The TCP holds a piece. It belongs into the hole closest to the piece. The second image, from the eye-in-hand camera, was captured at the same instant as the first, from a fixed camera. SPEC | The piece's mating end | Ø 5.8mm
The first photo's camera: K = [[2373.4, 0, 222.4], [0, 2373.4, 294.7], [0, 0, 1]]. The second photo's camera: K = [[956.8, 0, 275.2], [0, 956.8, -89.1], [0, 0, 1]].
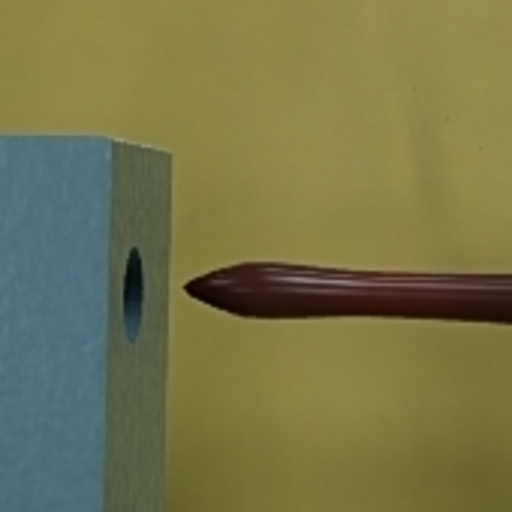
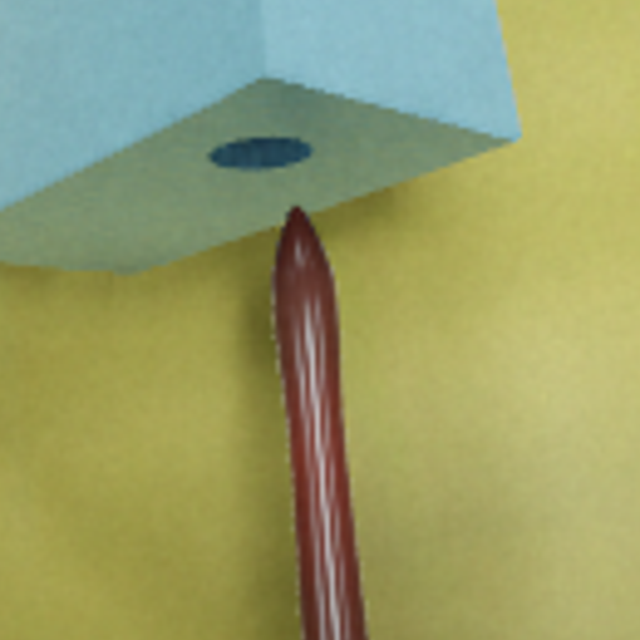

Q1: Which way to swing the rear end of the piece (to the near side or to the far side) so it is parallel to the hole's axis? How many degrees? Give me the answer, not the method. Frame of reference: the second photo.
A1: Near side, 1 deg
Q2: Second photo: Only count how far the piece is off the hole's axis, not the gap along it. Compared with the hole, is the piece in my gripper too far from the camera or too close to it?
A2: It's too far from the camera.
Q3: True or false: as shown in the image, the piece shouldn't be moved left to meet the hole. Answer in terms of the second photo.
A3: False
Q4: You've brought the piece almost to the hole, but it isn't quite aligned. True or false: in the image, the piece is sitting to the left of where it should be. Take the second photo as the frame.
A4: False
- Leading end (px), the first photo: x=181, y=287
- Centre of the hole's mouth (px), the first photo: x=133, y=295
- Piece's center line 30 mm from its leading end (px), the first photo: x=483, y=298
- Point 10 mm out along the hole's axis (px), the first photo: x=233, y=298
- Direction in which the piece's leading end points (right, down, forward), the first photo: [-0.99, -0.03, 0.13]
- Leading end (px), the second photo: x=295, y=203
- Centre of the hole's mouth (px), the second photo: x=261, y=154
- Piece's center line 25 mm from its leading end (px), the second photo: x=325, y=532
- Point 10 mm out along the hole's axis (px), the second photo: x=267, y=269
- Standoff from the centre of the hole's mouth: 4.3 mm
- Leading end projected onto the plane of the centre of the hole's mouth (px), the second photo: x=292, y=157
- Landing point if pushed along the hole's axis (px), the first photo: x=140, y=286
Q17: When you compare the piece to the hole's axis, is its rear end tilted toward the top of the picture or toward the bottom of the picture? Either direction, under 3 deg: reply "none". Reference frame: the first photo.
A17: none
